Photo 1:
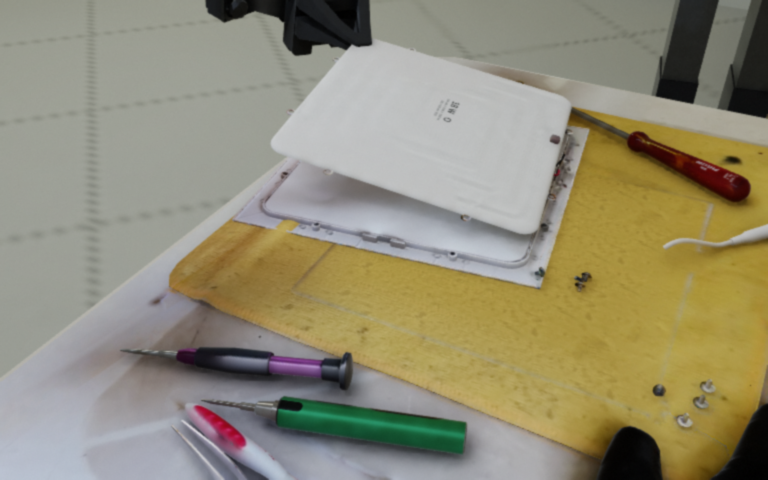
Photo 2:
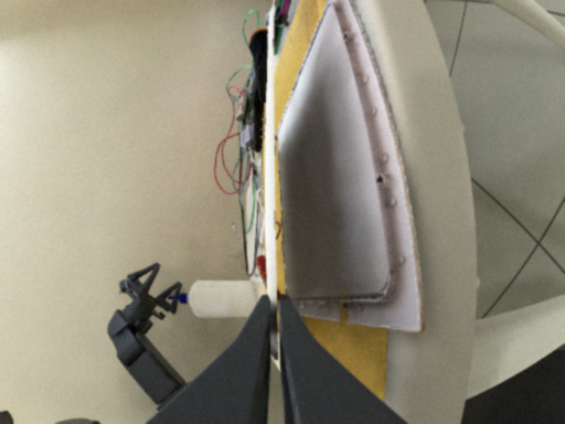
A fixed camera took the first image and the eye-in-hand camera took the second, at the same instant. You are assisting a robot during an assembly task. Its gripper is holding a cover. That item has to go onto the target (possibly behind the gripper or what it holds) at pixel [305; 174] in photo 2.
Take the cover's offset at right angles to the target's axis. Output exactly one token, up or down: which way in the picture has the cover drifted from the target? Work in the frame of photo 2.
down
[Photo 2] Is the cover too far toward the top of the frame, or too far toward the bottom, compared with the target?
Too far toward the bottom
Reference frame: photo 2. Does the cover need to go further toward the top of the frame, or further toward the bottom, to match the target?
Further toward the top
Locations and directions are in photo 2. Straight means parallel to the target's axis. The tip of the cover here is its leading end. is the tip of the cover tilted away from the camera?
no
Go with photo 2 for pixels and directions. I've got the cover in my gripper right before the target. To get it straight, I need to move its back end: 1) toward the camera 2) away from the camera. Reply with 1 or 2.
1
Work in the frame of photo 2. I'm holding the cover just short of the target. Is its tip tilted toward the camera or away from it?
Toward the camera.
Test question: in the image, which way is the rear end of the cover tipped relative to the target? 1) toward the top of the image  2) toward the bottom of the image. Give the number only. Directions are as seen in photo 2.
2
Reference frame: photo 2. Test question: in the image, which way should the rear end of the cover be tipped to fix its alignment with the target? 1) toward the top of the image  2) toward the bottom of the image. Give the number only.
1
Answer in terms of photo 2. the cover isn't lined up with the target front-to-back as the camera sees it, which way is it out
forward, toward the camera
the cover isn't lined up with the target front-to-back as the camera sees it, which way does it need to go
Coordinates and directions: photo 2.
back, away from the camera
